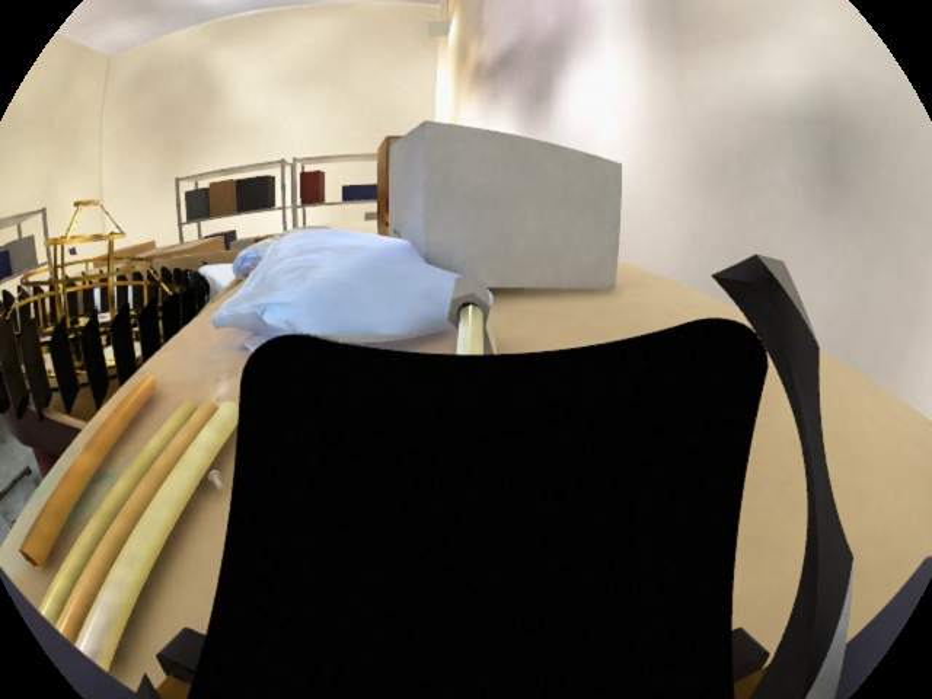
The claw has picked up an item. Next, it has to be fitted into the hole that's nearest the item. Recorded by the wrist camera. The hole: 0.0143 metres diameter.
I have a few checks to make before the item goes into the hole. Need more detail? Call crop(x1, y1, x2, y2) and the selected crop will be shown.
crop(400, 260, 550, 410)
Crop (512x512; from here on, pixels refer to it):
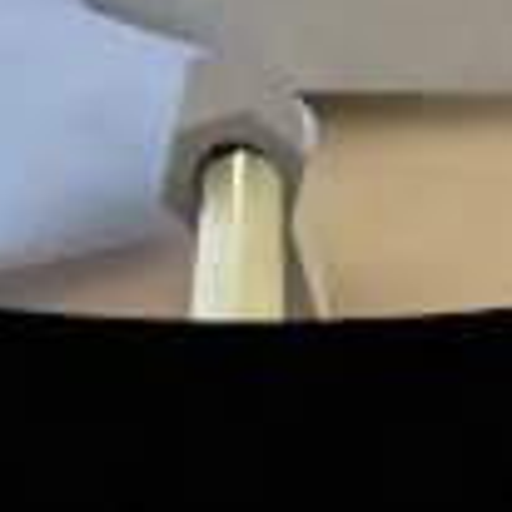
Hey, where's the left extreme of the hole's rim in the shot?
[190, 180]
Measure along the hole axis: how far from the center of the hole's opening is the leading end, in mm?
Unclear at this size: roughly 0 to 5 mm. A closer look would settle it.
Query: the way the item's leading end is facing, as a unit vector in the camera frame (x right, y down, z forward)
[0.03, -0.55, 0.83]
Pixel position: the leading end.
[242, 187]
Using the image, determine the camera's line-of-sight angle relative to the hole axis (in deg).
19
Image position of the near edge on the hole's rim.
[234, 141]
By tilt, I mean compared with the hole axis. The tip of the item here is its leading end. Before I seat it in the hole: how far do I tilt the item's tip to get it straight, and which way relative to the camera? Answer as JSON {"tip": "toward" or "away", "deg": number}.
{"tip": "away", "deg": 9}
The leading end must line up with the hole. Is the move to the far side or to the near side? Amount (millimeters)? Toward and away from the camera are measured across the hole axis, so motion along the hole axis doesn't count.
0 mm
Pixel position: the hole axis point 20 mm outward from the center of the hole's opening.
[231, 223]
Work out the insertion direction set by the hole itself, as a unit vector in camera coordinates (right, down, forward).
[0.02, -0.41, 0.91]
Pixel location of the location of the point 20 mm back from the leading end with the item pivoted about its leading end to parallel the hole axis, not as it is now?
[241, 229]
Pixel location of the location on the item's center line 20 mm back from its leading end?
[239, 248]
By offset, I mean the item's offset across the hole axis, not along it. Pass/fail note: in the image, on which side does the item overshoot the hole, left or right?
Right
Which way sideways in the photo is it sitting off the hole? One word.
right
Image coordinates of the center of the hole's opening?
[233, 182]
